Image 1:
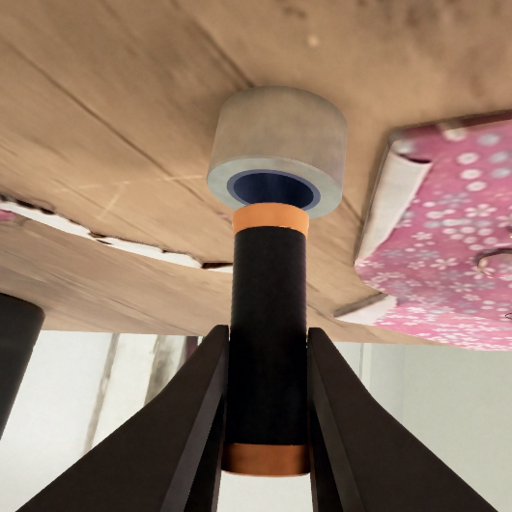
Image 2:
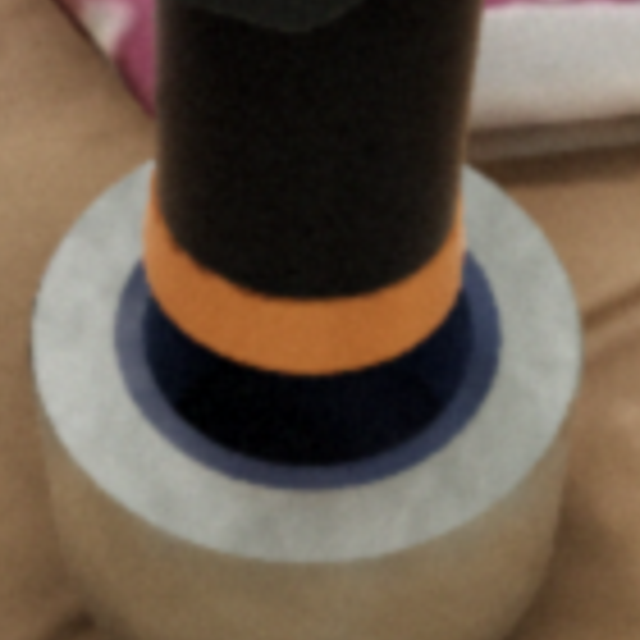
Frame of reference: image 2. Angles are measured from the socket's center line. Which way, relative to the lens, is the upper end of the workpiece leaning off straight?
Away from the lens
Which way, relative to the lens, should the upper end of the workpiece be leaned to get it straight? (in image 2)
Toward the lens
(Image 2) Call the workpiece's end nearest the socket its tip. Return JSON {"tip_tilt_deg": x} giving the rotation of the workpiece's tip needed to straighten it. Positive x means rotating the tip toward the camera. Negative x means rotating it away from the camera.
{"tip_tilt_deg": -7}
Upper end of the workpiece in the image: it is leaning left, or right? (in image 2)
right
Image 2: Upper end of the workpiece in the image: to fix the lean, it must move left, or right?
left
